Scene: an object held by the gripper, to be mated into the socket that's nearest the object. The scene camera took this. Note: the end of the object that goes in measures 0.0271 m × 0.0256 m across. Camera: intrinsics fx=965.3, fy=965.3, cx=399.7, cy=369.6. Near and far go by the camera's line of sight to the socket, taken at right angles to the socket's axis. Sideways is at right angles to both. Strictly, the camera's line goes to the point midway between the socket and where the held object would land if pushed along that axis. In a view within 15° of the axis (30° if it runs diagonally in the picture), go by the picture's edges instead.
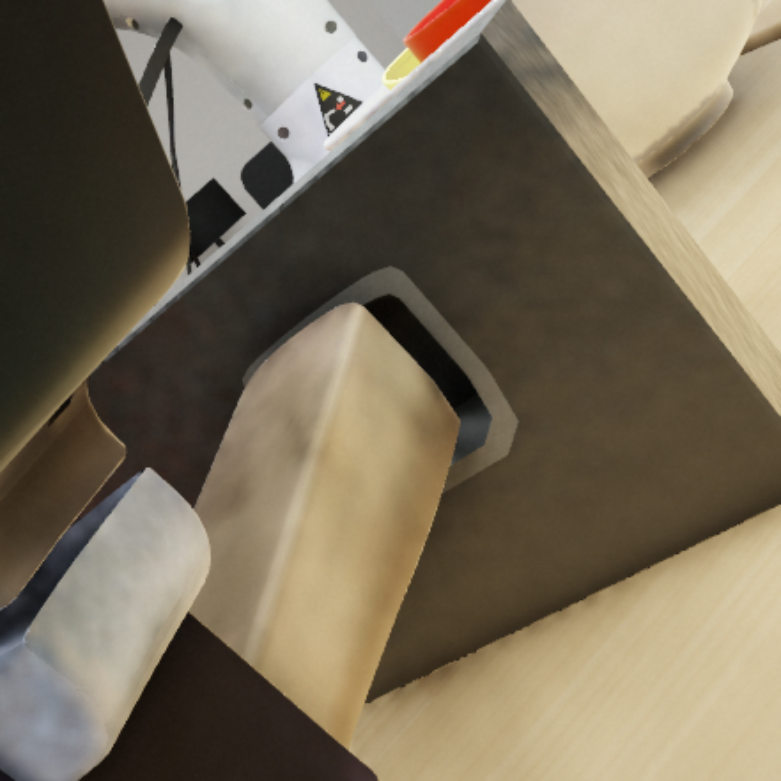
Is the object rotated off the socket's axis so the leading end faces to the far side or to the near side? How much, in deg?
near side, 4°
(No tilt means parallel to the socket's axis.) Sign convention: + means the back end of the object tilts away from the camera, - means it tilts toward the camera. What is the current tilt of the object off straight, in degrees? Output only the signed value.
+4
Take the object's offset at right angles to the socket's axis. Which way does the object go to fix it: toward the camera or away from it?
Away from the camera, 2 mm.
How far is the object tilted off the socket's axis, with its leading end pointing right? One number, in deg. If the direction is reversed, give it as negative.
1
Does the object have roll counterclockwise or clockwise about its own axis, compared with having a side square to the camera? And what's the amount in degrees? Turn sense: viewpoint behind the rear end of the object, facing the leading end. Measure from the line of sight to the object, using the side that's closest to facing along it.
clockwise, 24°
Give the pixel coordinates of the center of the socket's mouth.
(383, 403)
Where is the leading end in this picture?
(365, 389)
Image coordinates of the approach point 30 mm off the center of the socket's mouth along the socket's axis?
(330, 525)
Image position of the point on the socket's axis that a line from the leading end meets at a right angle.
(381, 408)
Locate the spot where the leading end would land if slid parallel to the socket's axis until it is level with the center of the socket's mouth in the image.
(367, 385)
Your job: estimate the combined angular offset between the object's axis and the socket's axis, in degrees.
4°
